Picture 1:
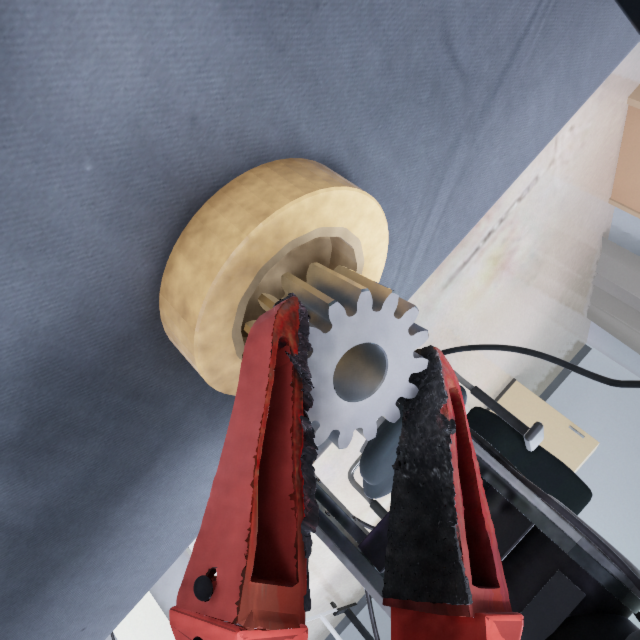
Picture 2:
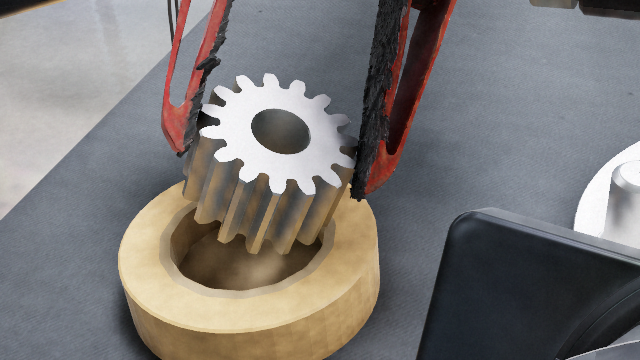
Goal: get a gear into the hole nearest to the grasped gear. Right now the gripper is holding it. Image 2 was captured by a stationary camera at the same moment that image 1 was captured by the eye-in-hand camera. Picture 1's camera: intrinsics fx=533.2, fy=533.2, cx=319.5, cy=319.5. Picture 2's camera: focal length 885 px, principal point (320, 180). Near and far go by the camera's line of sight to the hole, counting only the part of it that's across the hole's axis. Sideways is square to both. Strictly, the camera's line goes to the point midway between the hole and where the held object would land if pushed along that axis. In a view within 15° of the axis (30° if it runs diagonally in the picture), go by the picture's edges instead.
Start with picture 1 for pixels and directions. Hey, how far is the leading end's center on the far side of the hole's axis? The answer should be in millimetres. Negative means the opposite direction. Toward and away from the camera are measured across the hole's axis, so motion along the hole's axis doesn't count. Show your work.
Picture 1: leading end at (312, 335), hole at (302, 301)
Picture 2: leading end at (257, 192), hole at (247, 235)
Let g be the gap along the axis, d the offset away from picture 1's camera, and s the offset downward in picture 1
s ≈ 5.5 mm
In picture 1 it looks 8.4 mm out along the axis: 0.84 g + 0.55 d - 0.01 s = 8.4
In picture 2 it looks 4.9 mm across the axis (right is positive): -0.86 d + 0.51 s = 4.9
Solving: g = 11.7 mm, d = -2.4 mm
Answer: -2.4

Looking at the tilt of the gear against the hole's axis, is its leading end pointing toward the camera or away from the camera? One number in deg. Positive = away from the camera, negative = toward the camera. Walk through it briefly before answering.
If it were straight, the gear would be seen about 60° from end-on
It's seen about 36° from end-on
Its tail end leans 60 - 36 = 24° toward the camera, so its leading end points away from the camera
Answer: +24

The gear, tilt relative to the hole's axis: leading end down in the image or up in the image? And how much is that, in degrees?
3° down
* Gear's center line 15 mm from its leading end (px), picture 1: (339, 356)
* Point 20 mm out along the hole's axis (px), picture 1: (348, 341)
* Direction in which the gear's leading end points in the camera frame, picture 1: [-0.48, -0.33, 0.81]
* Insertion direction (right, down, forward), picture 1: [-0.65, -0.57, 0.51]
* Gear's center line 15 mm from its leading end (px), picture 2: (271, 157)
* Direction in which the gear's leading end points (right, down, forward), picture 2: [-0.29, 0.63, 0.72]
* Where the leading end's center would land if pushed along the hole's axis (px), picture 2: (263, 224)
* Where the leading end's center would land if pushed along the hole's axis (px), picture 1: (286, 312)

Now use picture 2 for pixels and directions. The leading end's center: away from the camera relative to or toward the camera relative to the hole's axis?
Away

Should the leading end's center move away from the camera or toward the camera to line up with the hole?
Toward
